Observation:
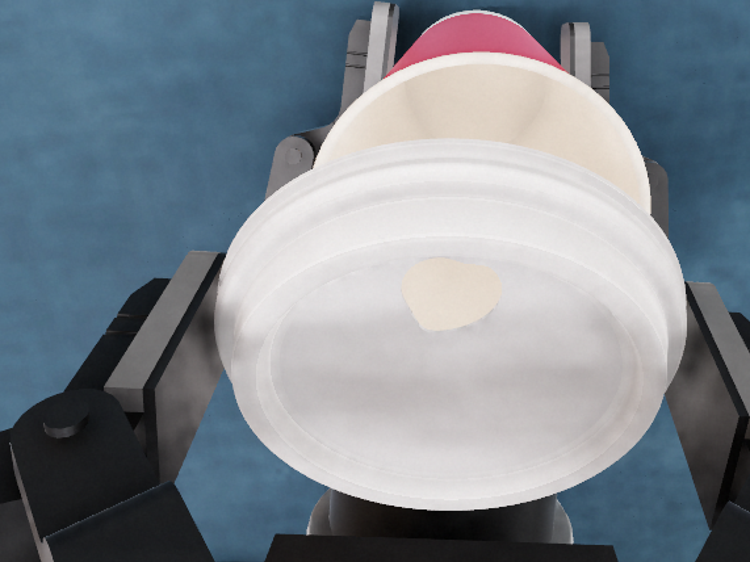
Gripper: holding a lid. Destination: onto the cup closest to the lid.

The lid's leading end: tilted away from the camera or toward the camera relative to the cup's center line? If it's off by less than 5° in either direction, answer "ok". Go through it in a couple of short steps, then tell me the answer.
If it were straight, the lid would be seen about 35° from end-on
It's seen about 50° from end-on
Its back end leans 50 - 35 = 15° away from the camera, so its leading end points toward the camera
Answer: Toward
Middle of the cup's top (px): [480, 220]
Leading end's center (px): [454, 323]
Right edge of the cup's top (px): [652, 219]
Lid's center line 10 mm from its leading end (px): [452, 370]
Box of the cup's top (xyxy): [306, 53, 652, 366]
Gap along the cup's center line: 39.0 mm
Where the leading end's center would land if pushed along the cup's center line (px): [458, 221]
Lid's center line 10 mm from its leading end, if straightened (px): [453, 358]
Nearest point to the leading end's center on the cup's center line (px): [483, 321]
